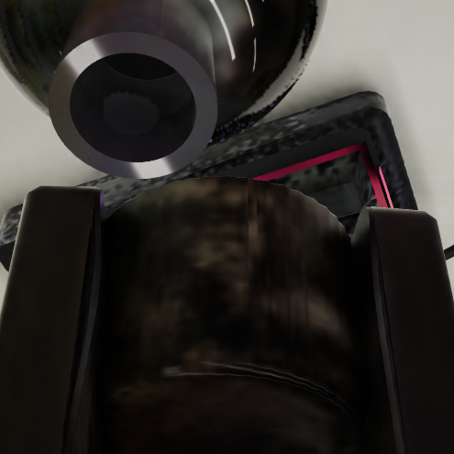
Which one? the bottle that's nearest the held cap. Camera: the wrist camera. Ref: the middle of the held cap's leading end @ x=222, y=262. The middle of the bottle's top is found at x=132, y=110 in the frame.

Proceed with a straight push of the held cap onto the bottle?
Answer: Not yet. Tilt the held cap's rear end 11.7° toward the viewer, pivoting on its leading end. Move the held cap 11.9 mm to the left and 1.5 mm away from the viewer. Then push it straight on.
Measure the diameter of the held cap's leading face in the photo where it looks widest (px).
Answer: 261 px
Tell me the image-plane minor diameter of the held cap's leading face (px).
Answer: 156 px
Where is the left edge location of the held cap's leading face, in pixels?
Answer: x=92, y=252
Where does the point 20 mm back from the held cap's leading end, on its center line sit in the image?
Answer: x=220, y=438
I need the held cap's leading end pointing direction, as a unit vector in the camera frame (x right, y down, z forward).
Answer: [0.02, -0.81, 0.59]
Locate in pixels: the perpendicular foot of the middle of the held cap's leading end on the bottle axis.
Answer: x=108, y=262
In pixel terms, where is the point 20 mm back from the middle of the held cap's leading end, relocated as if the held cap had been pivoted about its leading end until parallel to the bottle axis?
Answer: x=221, y=413
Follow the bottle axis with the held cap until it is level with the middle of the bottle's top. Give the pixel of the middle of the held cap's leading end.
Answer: x=223, y=109
